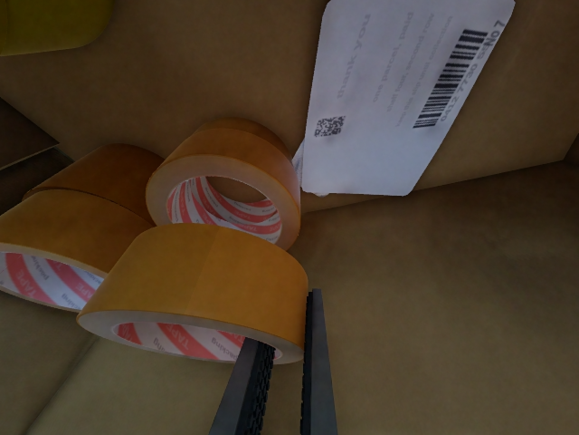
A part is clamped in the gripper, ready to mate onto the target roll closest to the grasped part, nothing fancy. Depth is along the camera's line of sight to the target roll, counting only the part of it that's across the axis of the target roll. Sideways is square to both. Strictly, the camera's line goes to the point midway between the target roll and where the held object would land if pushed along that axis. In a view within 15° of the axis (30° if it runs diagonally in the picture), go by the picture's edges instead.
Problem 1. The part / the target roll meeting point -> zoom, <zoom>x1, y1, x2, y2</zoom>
<zoom>70, 75, 430, 435</zoom>
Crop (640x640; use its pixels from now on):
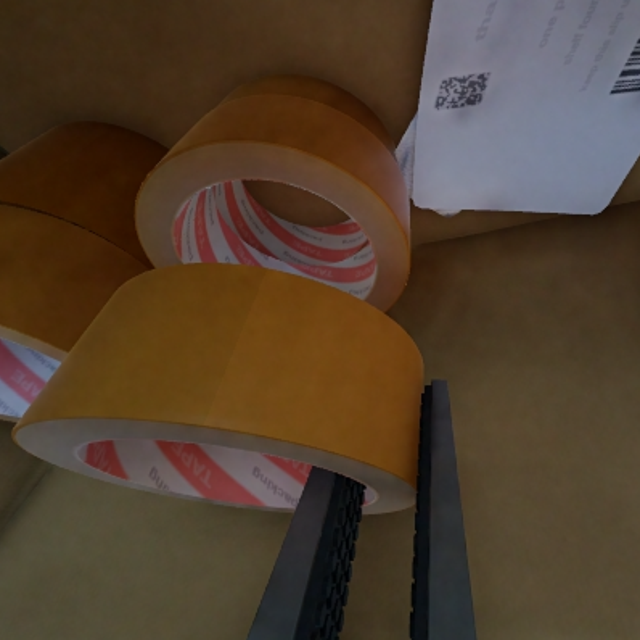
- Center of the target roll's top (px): [278, 263]
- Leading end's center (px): [275, 360]
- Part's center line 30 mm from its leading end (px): [243, 460]
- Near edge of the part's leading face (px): [307, 276]
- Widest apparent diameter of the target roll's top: 285 px
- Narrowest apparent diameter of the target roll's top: 186 px
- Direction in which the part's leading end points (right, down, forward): [0.07, -0.73, 0.68]
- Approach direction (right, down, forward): [0.02, -0.69, 0.72]
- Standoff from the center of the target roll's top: 34.6 mm
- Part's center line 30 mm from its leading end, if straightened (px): [247, 459]
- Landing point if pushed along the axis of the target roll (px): [296, 283]
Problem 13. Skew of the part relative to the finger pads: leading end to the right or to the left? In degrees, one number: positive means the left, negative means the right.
0
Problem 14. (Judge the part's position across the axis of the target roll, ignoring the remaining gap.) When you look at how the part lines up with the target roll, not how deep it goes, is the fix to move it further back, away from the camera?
No
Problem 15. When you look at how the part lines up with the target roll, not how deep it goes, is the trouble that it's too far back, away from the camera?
Yes
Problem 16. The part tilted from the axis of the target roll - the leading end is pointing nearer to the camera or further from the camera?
Nearer
